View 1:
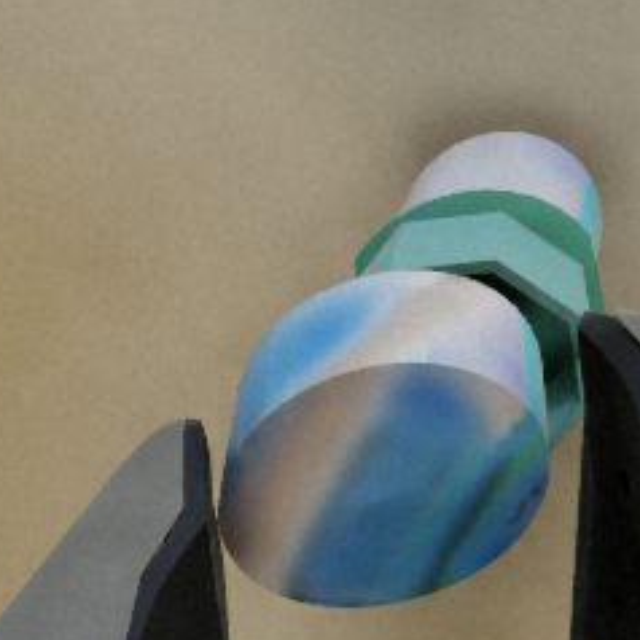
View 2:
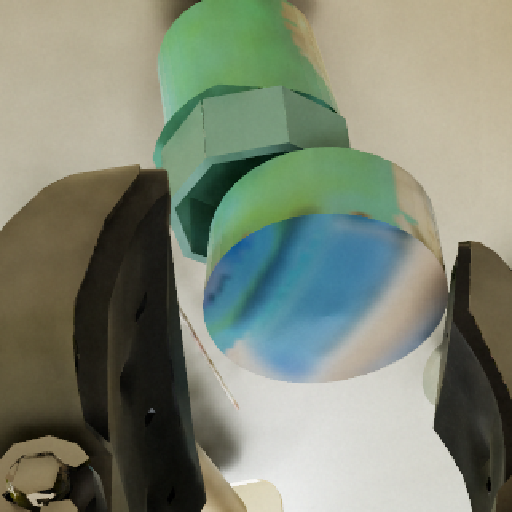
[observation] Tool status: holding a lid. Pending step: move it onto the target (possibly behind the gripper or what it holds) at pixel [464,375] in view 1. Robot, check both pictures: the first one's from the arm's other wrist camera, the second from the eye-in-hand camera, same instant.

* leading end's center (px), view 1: (389, 393)
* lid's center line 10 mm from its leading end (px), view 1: (390, 464)
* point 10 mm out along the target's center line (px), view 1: (455, 429)
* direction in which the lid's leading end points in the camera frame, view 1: [-0.11, -0.58, 0.81]
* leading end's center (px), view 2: (320, 241)
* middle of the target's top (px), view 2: (265, 217)
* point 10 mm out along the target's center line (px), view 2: (271, 275)
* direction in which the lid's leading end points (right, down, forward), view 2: [0.04, -0.76, 0.64]
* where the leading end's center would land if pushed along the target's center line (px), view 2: (317, 215)
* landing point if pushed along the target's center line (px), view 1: (394, 369)
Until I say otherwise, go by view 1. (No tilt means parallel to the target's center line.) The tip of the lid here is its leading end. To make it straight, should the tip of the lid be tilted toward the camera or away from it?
The tip should be tilted 8° away from the camera.
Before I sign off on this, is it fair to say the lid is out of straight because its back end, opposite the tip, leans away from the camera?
Yes
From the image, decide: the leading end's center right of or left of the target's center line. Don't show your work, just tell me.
left
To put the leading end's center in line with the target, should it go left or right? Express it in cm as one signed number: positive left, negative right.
-0.7
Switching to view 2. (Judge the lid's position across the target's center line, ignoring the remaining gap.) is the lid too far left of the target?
no
